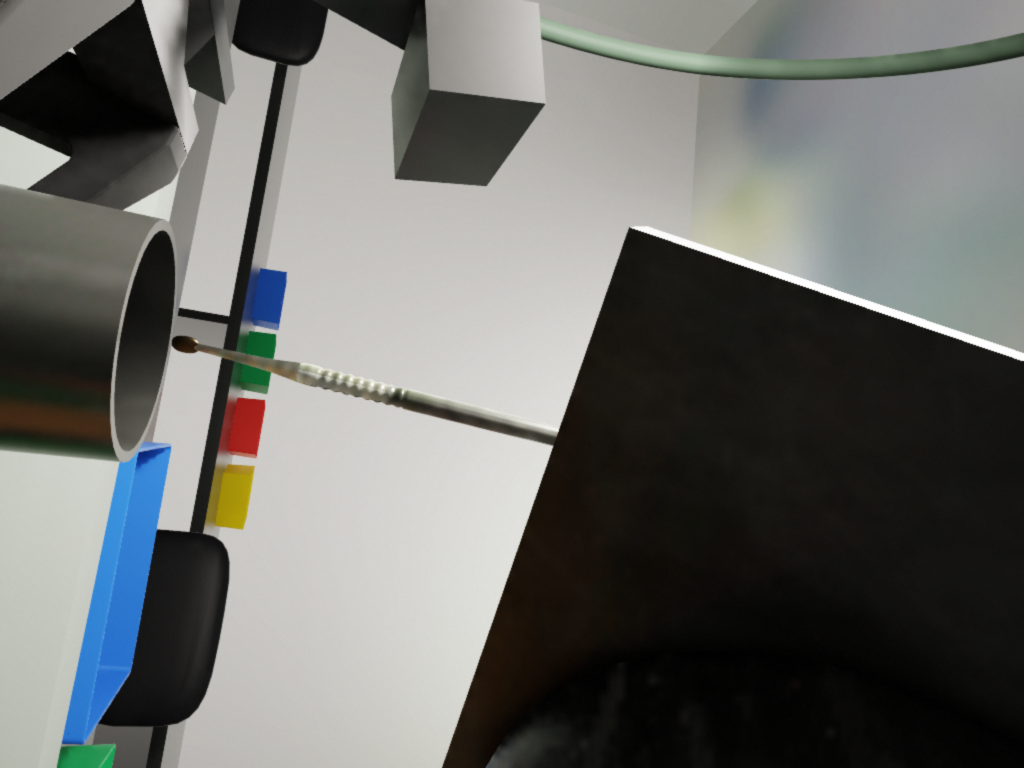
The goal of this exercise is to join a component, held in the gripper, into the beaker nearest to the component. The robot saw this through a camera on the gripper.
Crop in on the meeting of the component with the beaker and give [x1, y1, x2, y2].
[0, 140, 470, 610]
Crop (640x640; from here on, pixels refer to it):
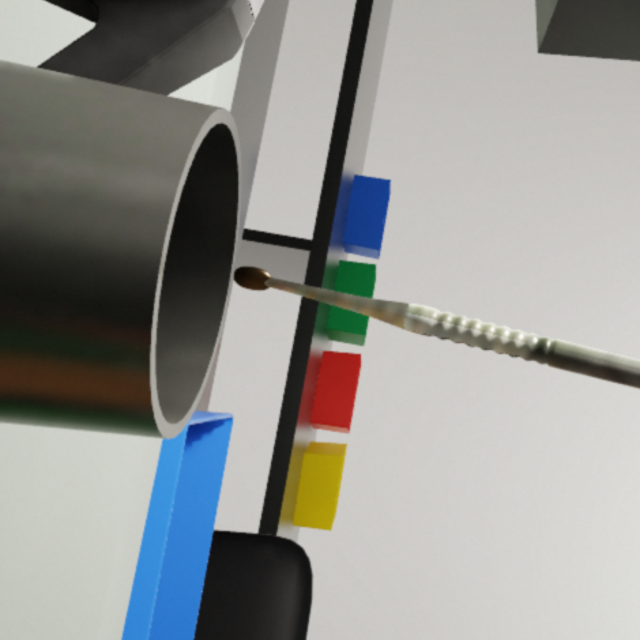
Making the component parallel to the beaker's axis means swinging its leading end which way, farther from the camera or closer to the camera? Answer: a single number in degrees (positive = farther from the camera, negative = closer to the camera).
-10
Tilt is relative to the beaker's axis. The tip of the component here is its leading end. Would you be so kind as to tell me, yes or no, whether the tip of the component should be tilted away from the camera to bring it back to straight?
No
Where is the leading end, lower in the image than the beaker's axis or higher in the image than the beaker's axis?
higher
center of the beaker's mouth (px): [201, 273]
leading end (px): [234, 274]
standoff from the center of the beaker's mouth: 4.0 mm
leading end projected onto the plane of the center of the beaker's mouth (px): [203, 269]
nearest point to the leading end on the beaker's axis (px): [232, 278]
